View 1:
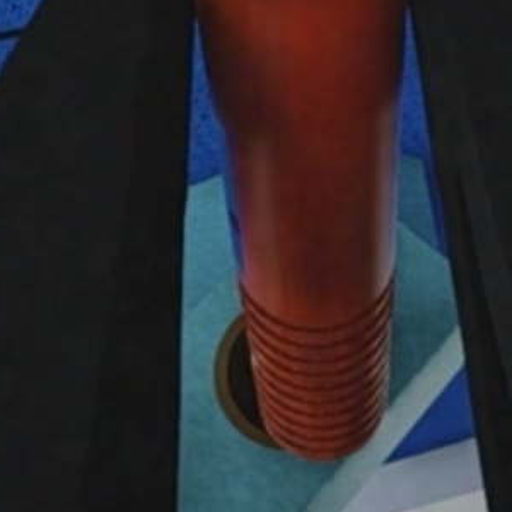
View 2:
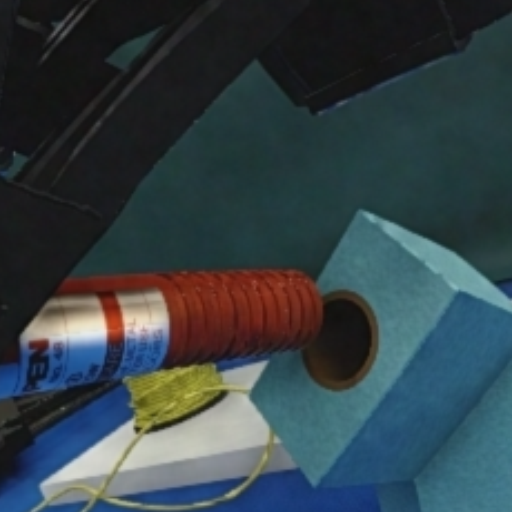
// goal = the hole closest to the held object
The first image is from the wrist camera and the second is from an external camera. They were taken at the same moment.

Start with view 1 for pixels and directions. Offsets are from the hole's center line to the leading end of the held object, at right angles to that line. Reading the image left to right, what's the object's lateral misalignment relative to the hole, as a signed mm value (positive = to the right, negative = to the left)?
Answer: +4.7 mm

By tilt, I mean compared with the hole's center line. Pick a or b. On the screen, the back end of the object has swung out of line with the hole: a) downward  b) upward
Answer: b

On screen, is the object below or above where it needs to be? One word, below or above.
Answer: below
